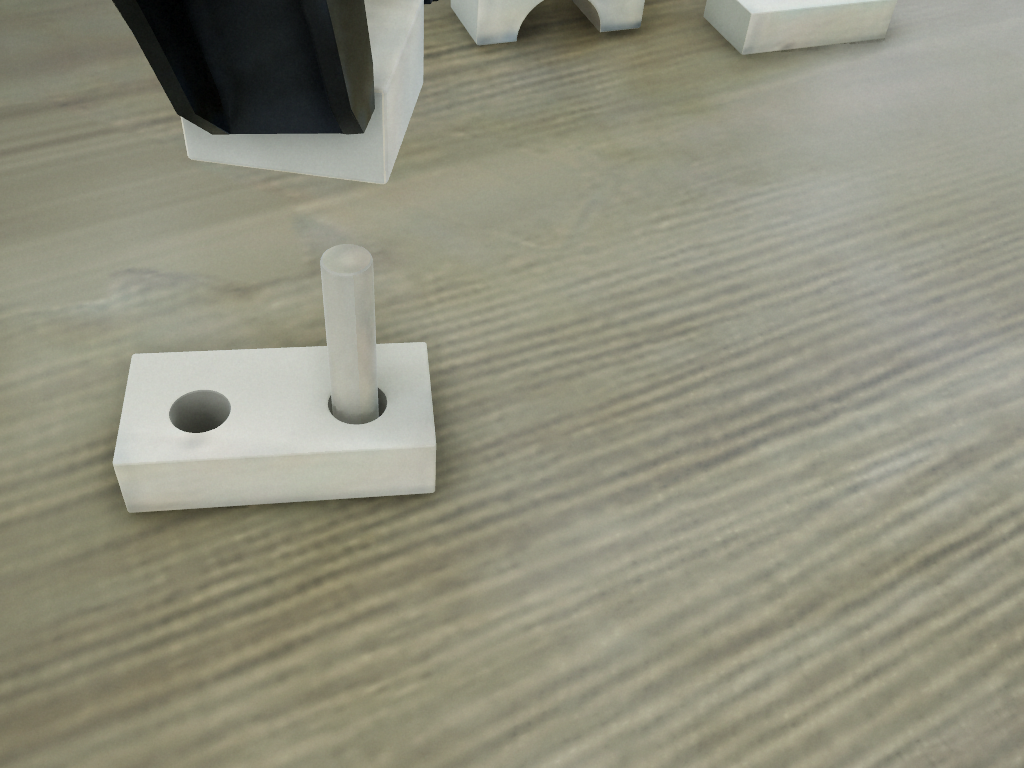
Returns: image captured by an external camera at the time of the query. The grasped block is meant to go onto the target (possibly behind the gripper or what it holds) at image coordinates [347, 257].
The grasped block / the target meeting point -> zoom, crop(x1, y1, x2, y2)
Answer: crop(200, 20, 520, 340)
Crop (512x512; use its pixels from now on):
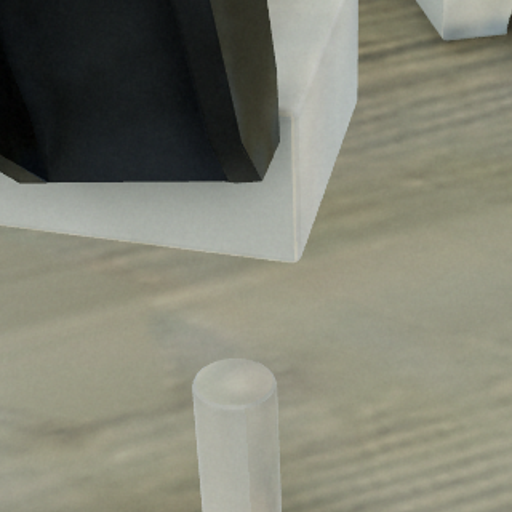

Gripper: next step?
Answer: Move the grasped block 4 mm right and 3 mm to the far side. Then push it straight on.

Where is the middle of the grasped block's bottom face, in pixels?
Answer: [180, 161]

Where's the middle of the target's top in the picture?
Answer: [235, 380]

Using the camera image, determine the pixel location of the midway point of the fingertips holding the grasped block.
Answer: [213, 62]

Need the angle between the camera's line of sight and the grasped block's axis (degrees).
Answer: 59 degrees

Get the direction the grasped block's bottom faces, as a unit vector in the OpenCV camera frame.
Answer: [-0.07, 0.71, 0.70]

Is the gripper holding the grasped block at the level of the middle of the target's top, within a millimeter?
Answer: no

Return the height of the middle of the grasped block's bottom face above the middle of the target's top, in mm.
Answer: 29 mm

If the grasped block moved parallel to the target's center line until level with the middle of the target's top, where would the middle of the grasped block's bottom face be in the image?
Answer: [199, 397]
